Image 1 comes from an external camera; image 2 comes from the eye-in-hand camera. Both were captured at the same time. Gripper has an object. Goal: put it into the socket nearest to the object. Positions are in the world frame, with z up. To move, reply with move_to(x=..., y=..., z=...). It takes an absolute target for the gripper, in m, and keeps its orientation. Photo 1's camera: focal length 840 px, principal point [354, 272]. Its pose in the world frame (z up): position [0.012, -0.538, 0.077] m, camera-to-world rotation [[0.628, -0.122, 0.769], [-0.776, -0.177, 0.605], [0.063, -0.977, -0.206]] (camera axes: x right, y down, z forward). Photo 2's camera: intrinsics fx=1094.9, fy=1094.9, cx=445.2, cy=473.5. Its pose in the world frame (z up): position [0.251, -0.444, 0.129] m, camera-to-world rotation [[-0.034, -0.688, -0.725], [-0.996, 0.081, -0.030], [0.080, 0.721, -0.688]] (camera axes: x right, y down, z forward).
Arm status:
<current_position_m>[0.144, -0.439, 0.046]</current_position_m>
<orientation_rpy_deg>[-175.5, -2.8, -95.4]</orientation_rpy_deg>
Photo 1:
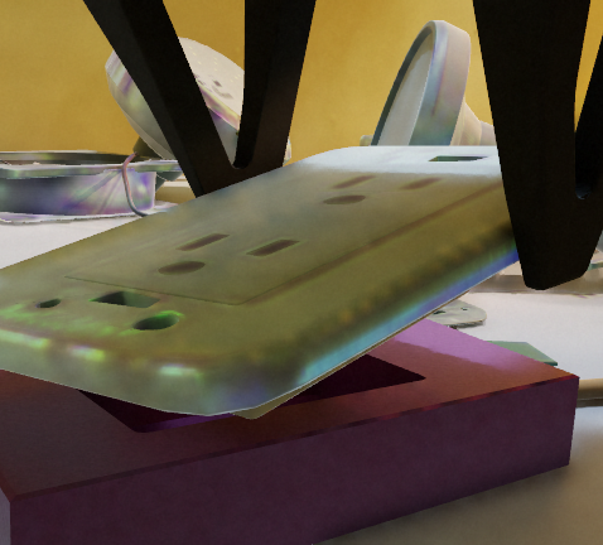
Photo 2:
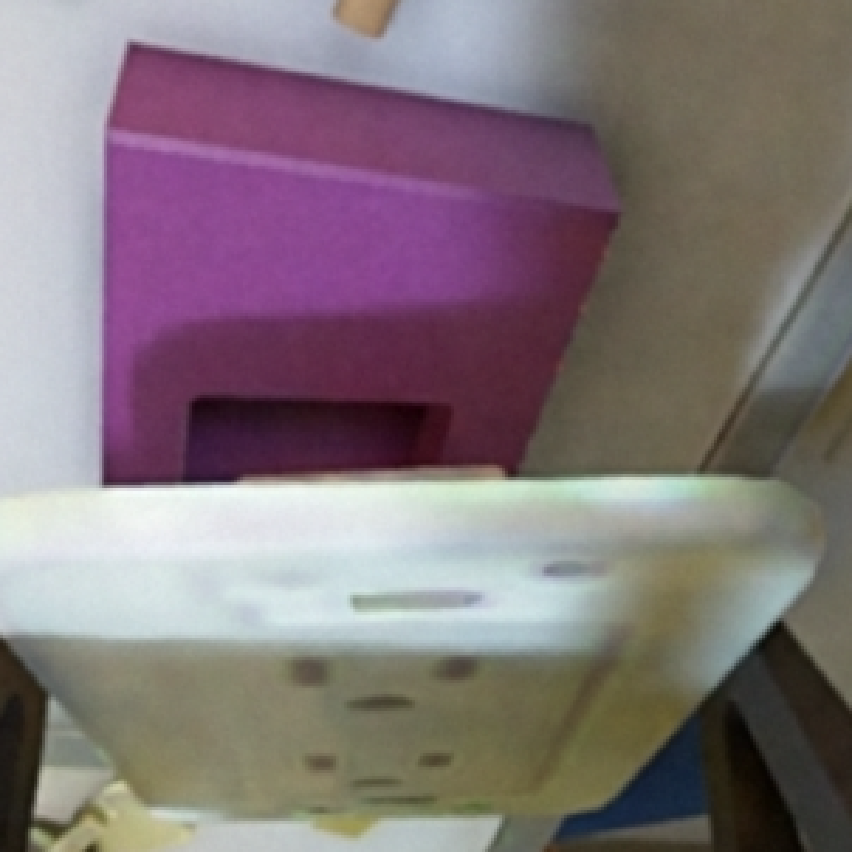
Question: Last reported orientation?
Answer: [-175.5, -2.8, -95.4]

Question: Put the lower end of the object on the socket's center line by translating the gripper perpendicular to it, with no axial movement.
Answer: move_to(x=0.139, y=-0.427, z=0.046)
